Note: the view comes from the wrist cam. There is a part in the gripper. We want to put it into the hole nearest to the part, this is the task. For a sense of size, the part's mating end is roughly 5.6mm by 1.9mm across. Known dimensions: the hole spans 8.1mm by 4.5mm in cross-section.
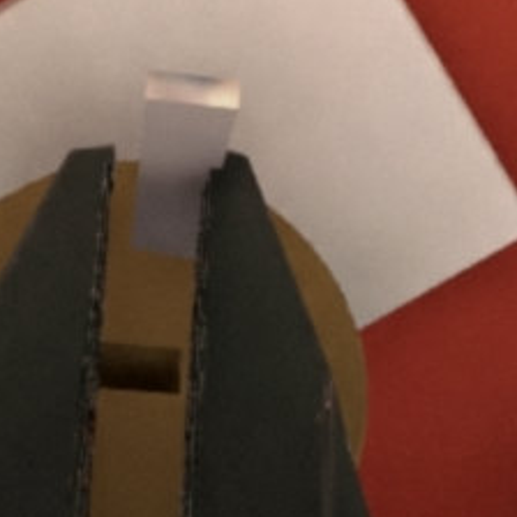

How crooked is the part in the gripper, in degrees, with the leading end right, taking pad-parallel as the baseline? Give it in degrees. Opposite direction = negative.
-1
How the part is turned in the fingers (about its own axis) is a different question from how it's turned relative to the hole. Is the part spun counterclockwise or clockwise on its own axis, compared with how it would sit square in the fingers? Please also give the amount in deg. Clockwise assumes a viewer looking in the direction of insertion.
clockwise, 1 deg
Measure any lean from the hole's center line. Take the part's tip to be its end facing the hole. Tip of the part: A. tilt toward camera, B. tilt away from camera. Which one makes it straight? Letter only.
A
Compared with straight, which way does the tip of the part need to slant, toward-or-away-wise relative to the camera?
Toward the camera
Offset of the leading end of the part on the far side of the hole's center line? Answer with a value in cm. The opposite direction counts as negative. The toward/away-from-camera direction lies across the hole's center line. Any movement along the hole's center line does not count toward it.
-0.4
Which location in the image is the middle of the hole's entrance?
[138, 367]
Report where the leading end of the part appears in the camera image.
[167, 245]
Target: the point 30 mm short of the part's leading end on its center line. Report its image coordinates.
[199, 95]
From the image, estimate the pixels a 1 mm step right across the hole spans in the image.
10.6
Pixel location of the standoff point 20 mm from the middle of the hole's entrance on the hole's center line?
[160, 270]
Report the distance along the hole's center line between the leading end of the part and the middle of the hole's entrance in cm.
3.2 cm
